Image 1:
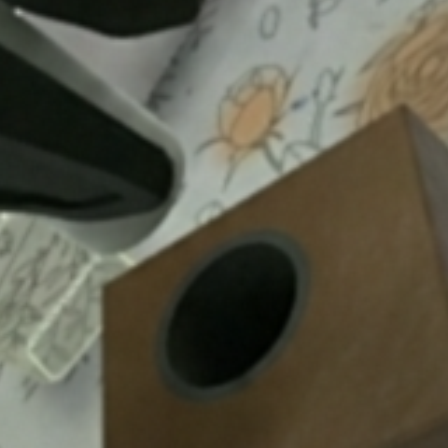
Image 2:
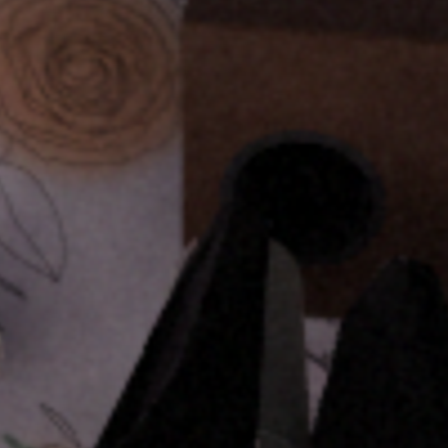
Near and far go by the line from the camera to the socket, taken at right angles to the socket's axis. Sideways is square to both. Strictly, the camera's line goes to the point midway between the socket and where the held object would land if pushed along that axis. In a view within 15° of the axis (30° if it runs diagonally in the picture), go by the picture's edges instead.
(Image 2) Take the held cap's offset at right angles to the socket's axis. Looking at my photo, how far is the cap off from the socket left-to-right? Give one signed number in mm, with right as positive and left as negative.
-7 mm
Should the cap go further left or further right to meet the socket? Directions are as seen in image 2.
right
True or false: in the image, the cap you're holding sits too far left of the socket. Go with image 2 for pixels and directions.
True
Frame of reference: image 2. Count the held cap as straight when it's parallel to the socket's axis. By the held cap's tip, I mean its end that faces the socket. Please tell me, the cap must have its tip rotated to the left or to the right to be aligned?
To the right.
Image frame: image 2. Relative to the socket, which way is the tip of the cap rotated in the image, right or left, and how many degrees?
Left, 7 degrees
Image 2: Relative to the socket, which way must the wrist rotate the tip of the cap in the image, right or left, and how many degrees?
Right, 7 degrees
